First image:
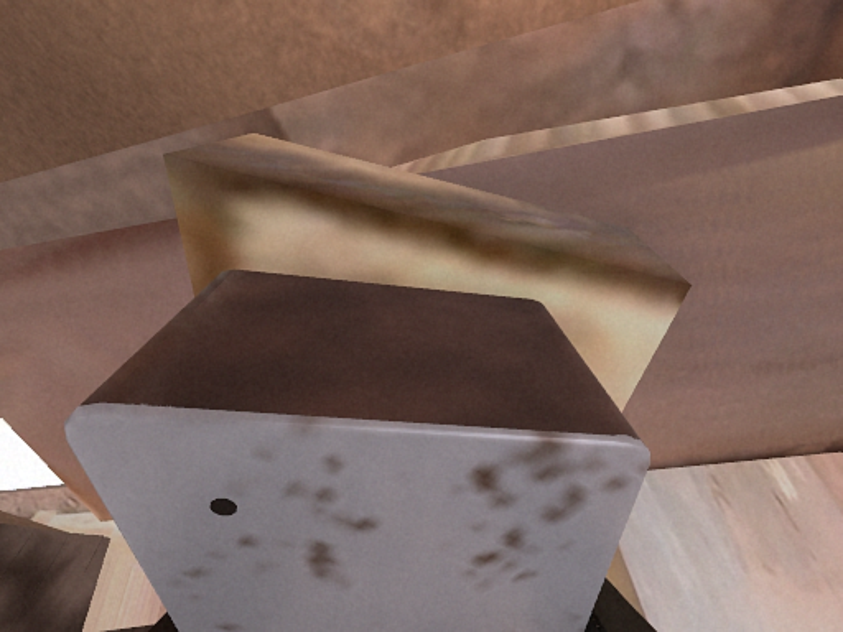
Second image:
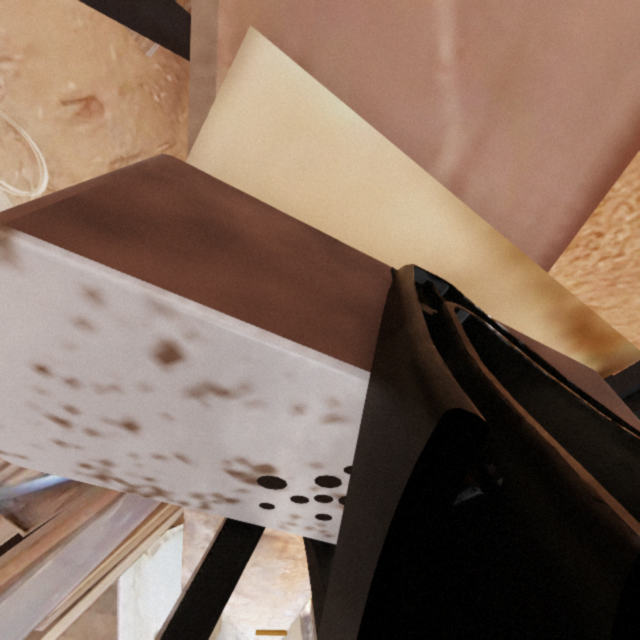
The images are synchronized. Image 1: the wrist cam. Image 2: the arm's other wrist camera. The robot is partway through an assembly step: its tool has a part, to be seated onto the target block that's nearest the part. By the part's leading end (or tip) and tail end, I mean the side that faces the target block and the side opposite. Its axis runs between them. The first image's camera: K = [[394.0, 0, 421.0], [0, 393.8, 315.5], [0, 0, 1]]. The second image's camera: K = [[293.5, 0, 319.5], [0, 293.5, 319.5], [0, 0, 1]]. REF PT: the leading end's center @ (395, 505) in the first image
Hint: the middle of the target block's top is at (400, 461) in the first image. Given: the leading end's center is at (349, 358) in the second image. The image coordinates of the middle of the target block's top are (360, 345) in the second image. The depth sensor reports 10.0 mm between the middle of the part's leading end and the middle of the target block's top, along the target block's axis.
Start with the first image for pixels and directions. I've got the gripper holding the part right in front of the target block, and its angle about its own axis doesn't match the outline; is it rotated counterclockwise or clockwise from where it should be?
It's rotated 7° counterclockwise from where it should be.
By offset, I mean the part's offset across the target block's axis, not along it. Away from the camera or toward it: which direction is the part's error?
Away from the camera.
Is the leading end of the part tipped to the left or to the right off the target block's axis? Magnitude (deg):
left, 7°
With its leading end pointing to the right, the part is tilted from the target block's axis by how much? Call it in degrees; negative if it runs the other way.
-7
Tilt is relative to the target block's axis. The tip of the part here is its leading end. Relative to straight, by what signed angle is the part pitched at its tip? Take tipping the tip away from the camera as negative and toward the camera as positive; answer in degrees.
-4°
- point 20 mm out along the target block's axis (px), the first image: (390, 534)
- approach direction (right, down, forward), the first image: [0.08, -0.52, 0.85]
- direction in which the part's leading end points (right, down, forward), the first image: [-0.05, -0.47, 0.88]
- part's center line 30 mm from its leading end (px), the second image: (350, 462)
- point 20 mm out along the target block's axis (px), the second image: (364, 389)
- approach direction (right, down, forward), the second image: [0.07, -0.51, 0.86]
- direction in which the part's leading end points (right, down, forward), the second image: [0.07, -0.62, 0.78]
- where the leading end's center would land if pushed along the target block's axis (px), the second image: (349, 339)
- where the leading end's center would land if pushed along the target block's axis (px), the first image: (400, 471)
